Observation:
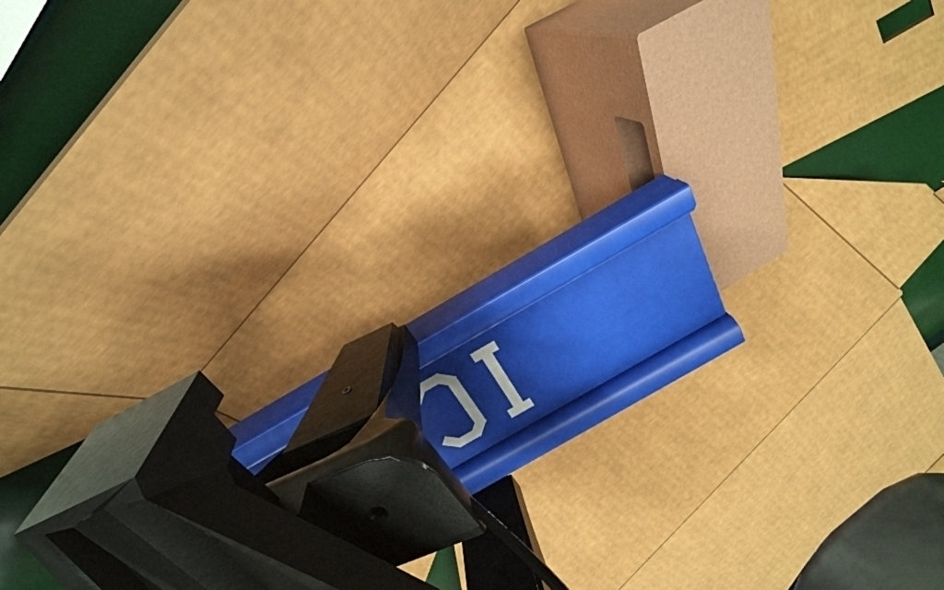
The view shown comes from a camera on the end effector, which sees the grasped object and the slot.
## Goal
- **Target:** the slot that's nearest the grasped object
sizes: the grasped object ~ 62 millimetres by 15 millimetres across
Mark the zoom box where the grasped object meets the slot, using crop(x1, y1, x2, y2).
crop(310, 30, 870, 590)
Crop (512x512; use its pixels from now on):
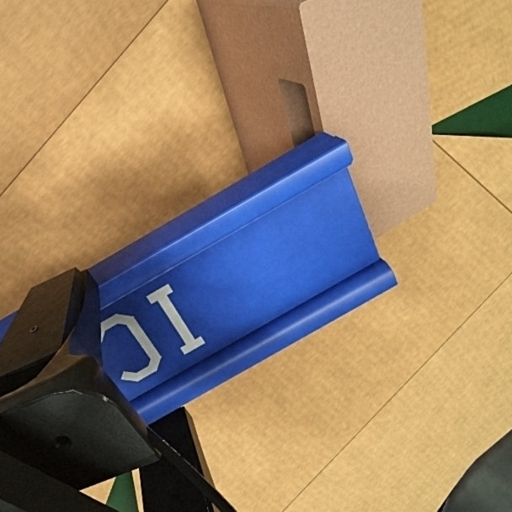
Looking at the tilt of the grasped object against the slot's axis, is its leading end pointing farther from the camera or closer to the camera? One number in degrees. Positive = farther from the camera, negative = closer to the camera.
-11
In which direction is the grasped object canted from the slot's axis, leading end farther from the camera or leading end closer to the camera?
closer
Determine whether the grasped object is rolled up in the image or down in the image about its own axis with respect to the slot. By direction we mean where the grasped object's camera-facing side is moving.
up
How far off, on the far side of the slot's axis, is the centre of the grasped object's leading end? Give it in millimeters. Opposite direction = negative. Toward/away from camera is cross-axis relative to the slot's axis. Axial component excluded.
-21.0
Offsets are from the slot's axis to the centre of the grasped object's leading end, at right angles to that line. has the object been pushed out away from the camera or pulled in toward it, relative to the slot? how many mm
pulled in toward the camera, 21.0 mm
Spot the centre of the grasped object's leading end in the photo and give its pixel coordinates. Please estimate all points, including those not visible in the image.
[362, 210]
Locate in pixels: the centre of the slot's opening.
[307, 156]
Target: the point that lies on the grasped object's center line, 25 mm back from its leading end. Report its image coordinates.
[299, 247]
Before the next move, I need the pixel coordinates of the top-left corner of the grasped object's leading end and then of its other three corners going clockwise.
[323, 129], [347, 140], [398, 286], [375, 267]
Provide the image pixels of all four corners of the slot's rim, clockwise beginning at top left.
[277, 77], [304, 84], [334, 227], [309, 213]
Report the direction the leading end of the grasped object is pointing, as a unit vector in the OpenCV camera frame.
[0.86, -0.50, -0.05]
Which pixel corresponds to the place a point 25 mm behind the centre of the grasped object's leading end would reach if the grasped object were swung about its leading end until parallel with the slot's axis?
[303, 246]
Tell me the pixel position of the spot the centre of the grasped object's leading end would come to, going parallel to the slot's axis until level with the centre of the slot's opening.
[372, 205]
